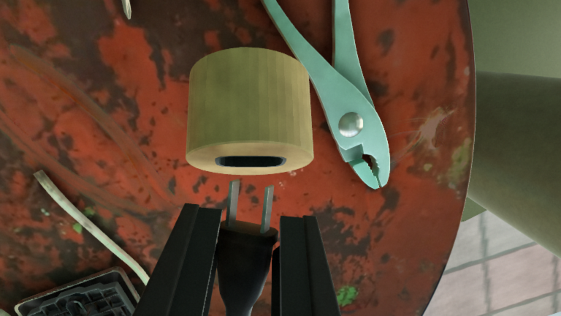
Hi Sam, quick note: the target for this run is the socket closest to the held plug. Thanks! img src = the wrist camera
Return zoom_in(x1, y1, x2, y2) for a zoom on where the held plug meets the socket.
zoom_in(140, 66, 390, 316)
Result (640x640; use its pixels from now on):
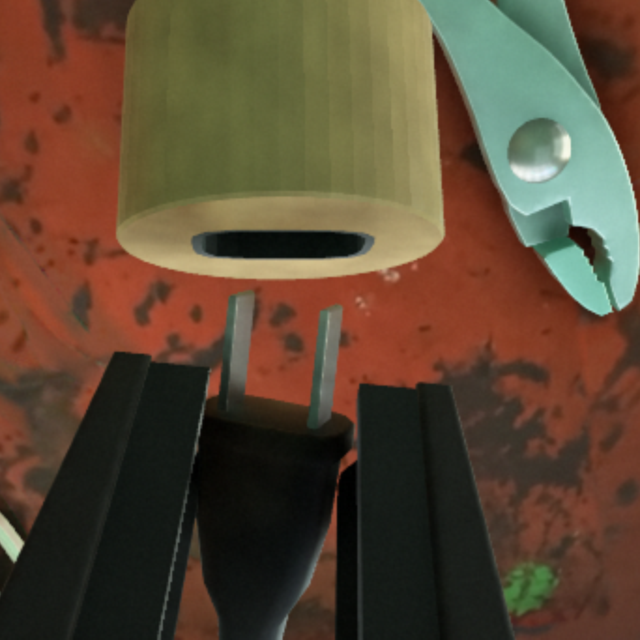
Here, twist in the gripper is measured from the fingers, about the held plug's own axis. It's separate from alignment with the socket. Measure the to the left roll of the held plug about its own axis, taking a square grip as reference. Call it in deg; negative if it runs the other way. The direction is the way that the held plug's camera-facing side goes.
+21
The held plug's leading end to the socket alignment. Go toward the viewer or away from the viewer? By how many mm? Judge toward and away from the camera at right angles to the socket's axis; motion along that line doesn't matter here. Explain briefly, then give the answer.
Leading end at (286, 299), socket at (283, 245)
Gap along the axis ≈ 9.7 mm
Pushed straight in, it lands at (285, 231)
Its miss has a component of 14.5 px toward the viewer
Scale that way ≈ 1.8 px/mm
Offset = 14.5 / 1.8 = 8.1 mm
So: 8.1 mm away
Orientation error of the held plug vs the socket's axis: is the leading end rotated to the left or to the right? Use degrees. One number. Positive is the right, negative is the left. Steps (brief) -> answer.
Leading end at (286, 299)
30 mm back along its center line: (264, 510)
If it were straight, that would be at (288, 531)
The difference has a component of 25.1 px to the left
At about 7.52 px/mm, that's 25.1 / 7.52 = 3.3 mm
Its rear end leans asin(3.3 / 30) = 6° that way, so its leading end points to the right
So: +6
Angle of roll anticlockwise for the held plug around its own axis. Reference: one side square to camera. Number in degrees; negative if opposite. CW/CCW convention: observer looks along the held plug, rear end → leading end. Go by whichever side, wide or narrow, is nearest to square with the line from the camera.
+20
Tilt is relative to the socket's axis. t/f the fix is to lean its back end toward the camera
true
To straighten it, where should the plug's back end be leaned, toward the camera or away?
It should be leaned toward the camera.
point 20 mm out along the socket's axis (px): (284, 380)
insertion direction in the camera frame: [-0.03, -0.96, 0.26]
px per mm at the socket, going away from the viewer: 1.7
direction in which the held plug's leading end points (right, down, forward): [0.11, -0.99, -0.07]
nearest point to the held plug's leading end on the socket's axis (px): (284, 309)
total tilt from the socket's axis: 21°
